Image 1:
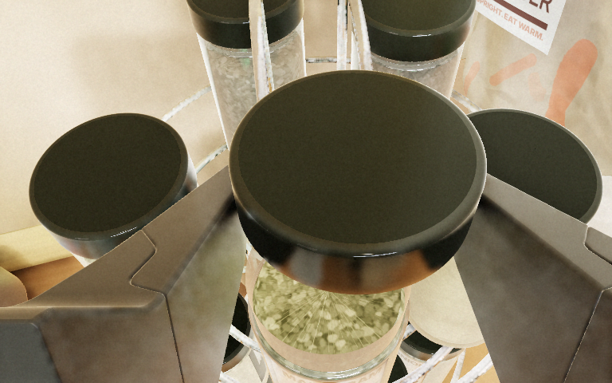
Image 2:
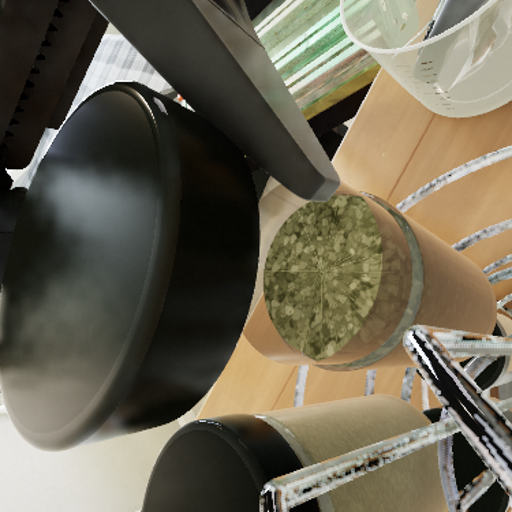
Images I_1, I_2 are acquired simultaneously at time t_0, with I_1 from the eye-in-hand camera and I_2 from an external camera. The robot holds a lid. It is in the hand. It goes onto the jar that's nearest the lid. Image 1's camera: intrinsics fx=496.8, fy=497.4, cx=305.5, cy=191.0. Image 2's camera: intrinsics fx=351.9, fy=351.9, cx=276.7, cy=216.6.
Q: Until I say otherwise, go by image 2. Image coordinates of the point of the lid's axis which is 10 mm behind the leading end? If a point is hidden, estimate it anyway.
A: [80, 248]

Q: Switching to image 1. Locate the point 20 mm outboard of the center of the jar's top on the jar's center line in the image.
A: [327, 253]

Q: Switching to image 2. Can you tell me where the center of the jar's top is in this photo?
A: [321, 271]

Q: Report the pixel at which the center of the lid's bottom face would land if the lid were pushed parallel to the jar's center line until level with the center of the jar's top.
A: [311, 293]

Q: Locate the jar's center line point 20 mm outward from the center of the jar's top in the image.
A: [263, 253]

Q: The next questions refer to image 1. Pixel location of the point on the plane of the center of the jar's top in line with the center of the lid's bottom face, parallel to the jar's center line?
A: [348, 281]

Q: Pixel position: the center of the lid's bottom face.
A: [352, 190]

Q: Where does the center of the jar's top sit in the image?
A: [328, 289]

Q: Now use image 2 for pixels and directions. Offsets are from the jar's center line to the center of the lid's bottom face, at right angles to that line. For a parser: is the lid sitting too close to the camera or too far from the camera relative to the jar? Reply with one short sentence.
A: It is too far from the camera.

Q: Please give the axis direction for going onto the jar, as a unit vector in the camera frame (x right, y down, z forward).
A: [0.65, 0.28, 0.70]

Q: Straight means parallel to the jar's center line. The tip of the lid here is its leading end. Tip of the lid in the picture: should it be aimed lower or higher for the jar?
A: lower

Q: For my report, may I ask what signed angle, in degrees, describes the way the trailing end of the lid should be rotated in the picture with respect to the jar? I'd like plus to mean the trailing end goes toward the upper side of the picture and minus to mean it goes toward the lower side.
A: +4°

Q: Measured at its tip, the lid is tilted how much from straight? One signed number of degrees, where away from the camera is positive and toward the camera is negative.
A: +4°

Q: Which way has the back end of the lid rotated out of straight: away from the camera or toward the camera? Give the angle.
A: Toward the camera, 4°

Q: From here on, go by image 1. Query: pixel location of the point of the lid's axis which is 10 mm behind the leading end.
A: [355, 154]

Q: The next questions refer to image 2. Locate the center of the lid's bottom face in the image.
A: [149, 258]
